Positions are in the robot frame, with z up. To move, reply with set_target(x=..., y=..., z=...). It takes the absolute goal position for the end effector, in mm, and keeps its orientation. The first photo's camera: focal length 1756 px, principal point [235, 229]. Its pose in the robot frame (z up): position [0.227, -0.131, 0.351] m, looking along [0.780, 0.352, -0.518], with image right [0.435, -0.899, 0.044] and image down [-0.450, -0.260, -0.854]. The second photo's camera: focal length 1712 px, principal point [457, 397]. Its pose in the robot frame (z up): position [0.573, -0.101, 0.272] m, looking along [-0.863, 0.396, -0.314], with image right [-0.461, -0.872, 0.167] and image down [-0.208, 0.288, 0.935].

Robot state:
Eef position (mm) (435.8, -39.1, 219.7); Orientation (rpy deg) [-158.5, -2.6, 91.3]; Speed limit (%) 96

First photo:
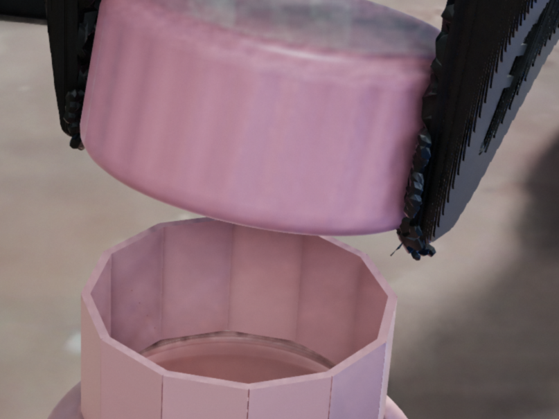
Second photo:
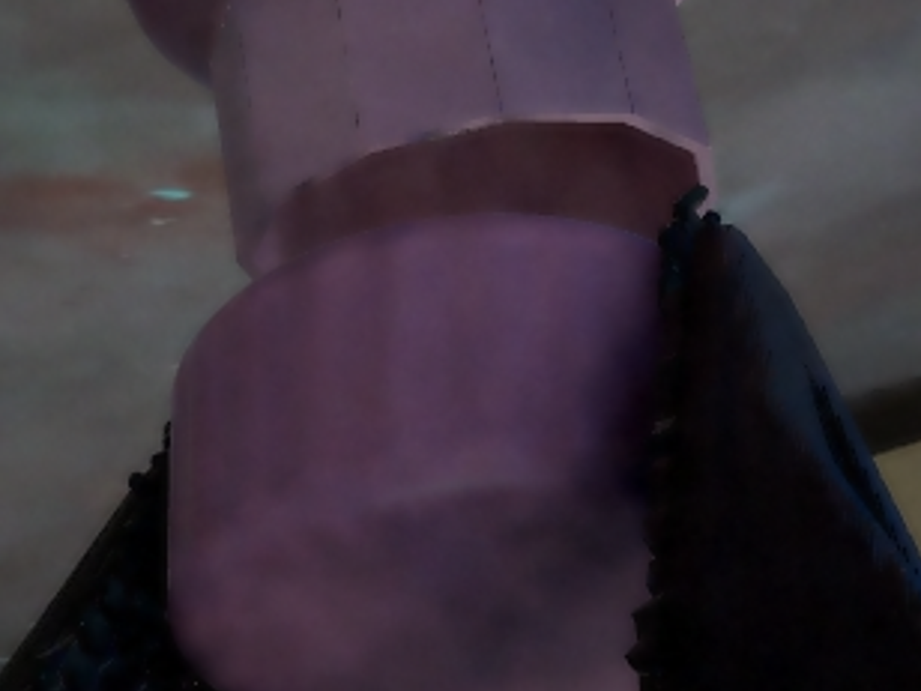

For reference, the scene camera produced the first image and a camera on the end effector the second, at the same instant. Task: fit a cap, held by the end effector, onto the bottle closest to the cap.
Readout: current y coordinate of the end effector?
-39.1
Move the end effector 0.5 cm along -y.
set_target(x=435.8, y=-44.1, z=219.7)
